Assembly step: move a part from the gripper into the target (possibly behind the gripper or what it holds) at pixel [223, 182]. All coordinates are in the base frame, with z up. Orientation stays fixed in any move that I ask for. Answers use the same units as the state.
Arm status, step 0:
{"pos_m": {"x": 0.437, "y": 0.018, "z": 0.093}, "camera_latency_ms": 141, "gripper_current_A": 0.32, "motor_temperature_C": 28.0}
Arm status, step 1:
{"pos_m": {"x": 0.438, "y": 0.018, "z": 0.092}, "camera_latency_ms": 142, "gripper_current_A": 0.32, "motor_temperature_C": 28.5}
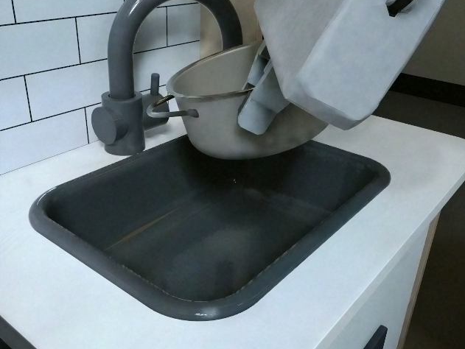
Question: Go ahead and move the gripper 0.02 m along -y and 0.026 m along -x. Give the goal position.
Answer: {"x": 0.412, "y": -0.002, "z": 0.092}
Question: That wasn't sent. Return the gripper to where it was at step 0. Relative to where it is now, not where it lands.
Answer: {"x": -0.001, "y": 0.000, "z": 0.001}
